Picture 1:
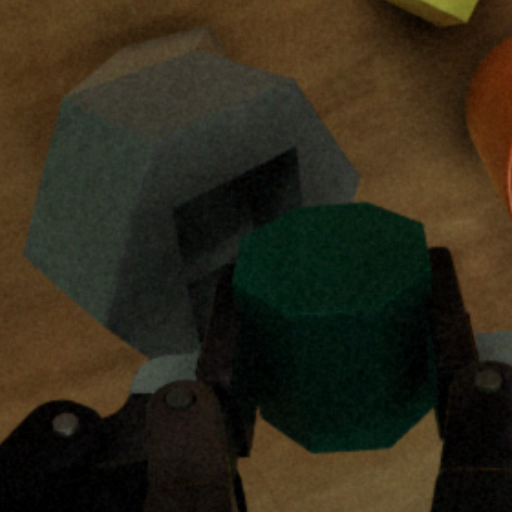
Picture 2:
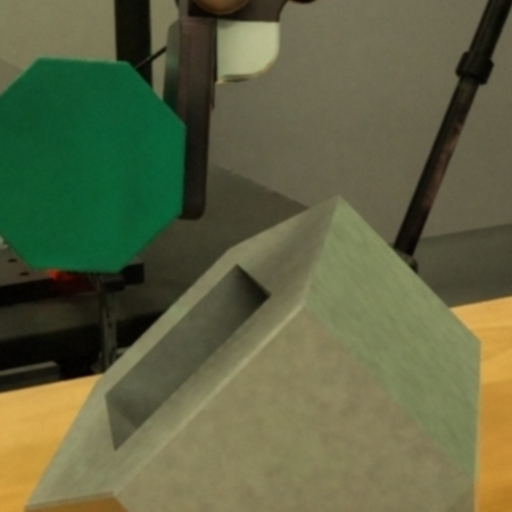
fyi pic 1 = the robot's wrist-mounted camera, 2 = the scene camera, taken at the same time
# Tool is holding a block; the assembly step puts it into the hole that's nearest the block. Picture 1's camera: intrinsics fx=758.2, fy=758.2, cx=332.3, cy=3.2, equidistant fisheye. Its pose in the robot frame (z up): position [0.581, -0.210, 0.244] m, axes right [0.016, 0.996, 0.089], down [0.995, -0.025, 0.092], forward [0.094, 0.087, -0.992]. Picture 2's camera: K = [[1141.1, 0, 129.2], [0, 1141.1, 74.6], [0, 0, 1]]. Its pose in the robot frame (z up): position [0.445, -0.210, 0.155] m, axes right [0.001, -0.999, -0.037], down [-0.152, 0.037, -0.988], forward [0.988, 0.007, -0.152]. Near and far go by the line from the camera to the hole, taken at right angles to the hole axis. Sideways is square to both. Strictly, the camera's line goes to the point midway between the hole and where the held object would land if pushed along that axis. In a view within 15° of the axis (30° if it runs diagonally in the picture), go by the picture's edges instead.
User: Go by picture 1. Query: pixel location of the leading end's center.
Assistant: (279, 292)
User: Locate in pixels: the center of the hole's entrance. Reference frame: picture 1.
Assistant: (248, 245)
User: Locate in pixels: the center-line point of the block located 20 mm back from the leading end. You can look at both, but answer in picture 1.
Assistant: (345, 328)
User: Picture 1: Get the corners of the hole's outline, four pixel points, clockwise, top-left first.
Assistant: (171, 209), (296, 145), (310, 273), (199, 344)
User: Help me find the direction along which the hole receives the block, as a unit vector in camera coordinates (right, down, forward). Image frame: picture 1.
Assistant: [-0.73, -0.13, 0.67]
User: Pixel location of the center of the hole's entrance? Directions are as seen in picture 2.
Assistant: (181, 348)
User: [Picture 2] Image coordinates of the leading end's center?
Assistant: (140, 231)
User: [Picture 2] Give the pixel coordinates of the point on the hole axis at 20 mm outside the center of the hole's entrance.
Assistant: (110, 275)
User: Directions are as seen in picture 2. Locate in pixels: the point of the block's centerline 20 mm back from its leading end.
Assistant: (69, 155)
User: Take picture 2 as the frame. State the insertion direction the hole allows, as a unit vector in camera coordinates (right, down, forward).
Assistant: [0.70, 0.72, 0.03]
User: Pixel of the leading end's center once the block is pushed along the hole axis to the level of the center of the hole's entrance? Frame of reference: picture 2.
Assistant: (220, 313)
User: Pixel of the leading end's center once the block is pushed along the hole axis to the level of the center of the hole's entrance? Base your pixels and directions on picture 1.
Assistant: (215, 256)
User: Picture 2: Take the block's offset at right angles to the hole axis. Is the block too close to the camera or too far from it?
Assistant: Too close
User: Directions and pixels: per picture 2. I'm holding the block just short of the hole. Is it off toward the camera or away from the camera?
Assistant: It's off toward the camera.
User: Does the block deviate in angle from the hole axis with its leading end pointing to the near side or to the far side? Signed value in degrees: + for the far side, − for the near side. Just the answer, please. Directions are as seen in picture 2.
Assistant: 1
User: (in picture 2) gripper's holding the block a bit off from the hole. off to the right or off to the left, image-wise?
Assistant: to the right
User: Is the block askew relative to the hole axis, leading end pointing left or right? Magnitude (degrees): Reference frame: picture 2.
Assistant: 1° left
